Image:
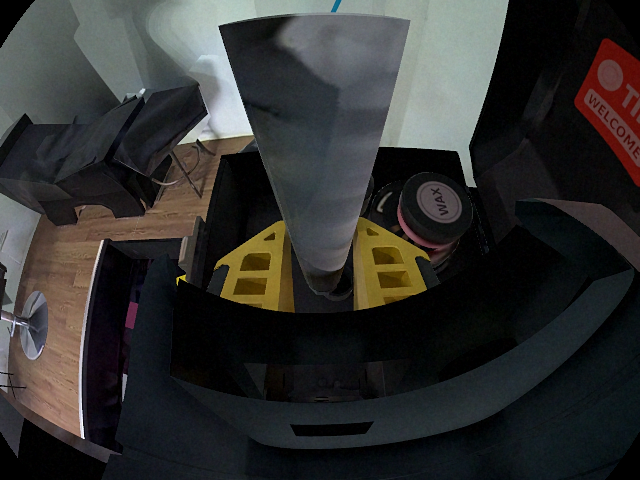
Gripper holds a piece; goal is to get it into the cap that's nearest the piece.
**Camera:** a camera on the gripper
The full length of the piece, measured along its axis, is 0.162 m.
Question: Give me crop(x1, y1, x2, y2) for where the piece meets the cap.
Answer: crop(270, 220, 370, 320)
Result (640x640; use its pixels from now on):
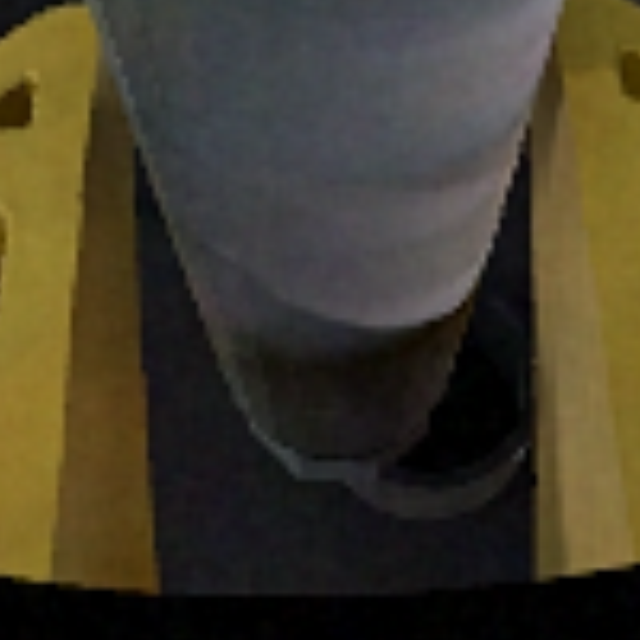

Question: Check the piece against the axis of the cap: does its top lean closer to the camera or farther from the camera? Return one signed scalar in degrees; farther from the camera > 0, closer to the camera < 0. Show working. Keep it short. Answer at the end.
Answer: If it were straight, the piece would be seen about 16° from end-on
It's seen about 16° from end-on
Its top leans 16 - 16 = 0°
Final answer: 0

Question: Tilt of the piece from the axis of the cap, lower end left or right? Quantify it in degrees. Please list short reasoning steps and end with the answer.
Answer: Lower end at (339, 395)
50 mm back along its center line: (333, 230)
If it were straight, that would be at (329, 222)
The difference has a component of 4.0 px right
At about 12.26 px/mm, that's 4.0 / 12.26 = 0.3 mm
Its top leans asin(0.3 / 50) = 0° that way
Final answer: 0°

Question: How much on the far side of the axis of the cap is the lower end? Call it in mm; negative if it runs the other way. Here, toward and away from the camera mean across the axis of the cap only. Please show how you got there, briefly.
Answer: Lower end at (339, 395), cap at (431, 378)
Gap along the axis ≈ 7.5 mm
Pushed straight in, it lands at (340, 413)
Its miss has a component of 38.5 px closer to the camera
Scale that way ≈ 8.34 px/mm
Offset = 38.5 / 8.34 = 4.6 mm
Final answer: -4.6
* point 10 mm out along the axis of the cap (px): (434, 351)
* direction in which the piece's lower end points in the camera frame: [0.02, 0.42, 0.91]
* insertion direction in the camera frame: [0.03, 0.43, 0.90]
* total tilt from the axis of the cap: 1°
